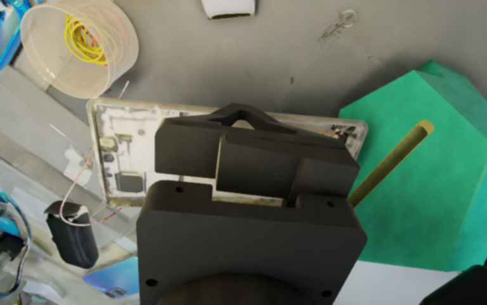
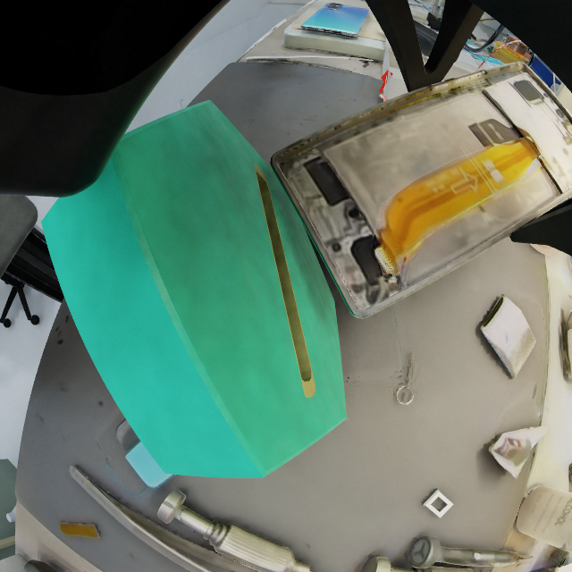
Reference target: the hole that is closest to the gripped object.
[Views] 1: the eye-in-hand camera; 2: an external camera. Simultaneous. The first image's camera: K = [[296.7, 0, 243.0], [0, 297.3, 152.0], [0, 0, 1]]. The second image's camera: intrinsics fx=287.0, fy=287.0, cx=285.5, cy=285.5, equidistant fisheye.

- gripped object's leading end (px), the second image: (307, 233)
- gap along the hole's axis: 0.0079 m
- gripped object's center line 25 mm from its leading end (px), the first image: (315, 168)
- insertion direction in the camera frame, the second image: [-0.88, 0.33, 0.33]
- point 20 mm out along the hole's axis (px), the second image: (339, 238)
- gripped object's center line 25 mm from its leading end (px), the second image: (366, 202)
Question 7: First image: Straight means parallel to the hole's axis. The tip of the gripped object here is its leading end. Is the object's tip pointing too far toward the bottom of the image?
No
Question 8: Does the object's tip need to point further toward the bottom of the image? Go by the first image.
Yes
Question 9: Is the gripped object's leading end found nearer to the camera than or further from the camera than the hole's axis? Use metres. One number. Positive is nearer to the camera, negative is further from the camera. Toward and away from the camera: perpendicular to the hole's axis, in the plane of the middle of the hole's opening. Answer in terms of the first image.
-0.0183
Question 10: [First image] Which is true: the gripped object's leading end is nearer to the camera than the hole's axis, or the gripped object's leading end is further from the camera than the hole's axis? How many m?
further, 0.0183 m
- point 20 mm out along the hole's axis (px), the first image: (355, 170)
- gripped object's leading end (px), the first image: (350, 170)
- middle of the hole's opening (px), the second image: (281, 262)
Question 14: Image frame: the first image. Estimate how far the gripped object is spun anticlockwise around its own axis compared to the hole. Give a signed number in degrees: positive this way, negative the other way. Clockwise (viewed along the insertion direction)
13
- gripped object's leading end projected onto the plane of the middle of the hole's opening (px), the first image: (359, 171)
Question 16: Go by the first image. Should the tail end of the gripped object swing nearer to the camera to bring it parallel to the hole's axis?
yes
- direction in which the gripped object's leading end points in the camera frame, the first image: [0.99, 0.06, 0.15]
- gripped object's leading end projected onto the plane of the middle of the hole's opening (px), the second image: (288, 241)
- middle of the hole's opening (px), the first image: (380, 172)
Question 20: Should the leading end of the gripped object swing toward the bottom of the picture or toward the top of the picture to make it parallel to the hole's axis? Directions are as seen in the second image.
up
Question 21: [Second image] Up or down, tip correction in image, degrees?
Up 5°
